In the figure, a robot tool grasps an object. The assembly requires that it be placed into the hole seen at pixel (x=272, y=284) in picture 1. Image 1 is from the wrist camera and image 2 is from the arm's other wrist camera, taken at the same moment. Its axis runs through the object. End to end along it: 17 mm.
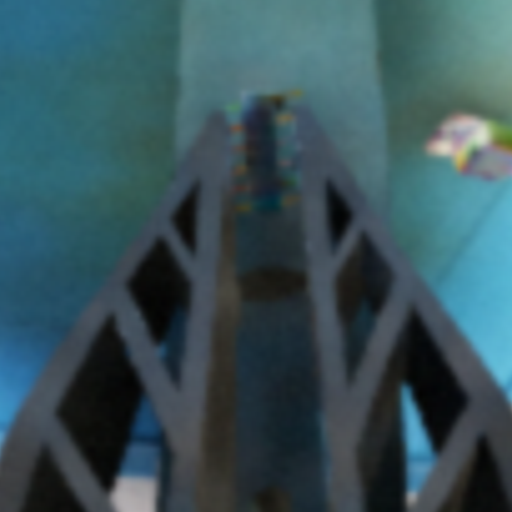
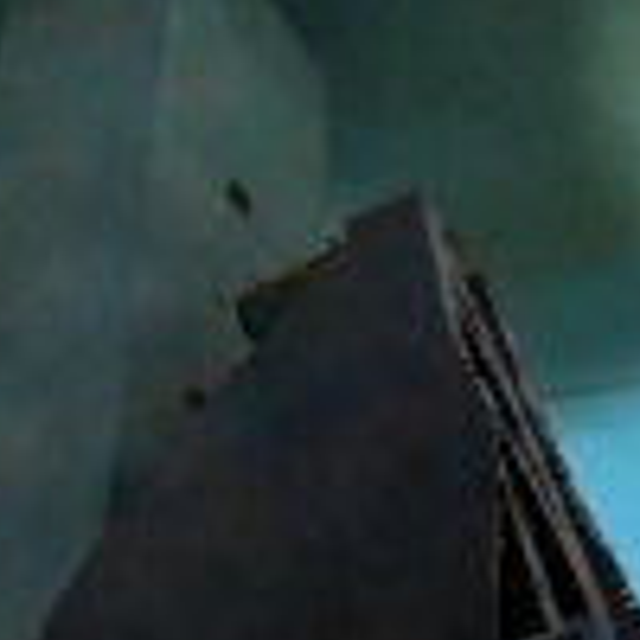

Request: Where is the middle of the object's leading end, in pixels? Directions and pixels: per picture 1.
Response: [272, 208]
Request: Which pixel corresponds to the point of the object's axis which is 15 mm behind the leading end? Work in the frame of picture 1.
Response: [265, 110]
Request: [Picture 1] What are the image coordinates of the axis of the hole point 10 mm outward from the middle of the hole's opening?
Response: [261, 234]
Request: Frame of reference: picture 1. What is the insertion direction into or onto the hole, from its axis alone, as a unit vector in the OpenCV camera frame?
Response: [0.18, 0.54, 0.82]
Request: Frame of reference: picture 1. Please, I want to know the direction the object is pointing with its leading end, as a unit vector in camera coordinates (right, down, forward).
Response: [0.11, 0.65, 0.75]
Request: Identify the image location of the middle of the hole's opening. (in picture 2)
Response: [224, 439]
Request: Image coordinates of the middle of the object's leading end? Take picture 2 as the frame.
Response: [240, 337]
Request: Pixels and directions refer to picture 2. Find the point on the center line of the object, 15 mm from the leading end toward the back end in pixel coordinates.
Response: [428, 242]
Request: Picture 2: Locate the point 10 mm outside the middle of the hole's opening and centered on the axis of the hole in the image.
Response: [354, 382]
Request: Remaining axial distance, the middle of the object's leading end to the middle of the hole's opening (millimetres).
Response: 0.8 mm
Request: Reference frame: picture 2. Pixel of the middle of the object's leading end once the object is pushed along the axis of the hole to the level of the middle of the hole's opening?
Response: [230, 341]
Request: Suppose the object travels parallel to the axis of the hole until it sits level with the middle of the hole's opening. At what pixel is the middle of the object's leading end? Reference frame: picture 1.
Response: [273, 212]
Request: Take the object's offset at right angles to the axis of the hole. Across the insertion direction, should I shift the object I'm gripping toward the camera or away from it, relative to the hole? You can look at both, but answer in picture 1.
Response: I should shift it toward the camera.
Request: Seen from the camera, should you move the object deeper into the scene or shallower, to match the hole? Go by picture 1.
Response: Shallower
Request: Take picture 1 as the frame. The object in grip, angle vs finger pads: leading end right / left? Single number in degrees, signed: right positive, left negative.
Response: -2
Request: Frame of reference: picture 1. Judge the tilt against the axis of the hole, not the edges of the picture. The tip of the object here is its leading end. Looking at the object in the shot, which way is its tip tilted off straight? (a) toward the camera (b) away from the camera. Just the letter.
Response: a
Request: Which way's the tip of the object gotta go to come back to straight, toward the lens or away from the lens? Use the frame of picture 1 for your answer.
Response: Away
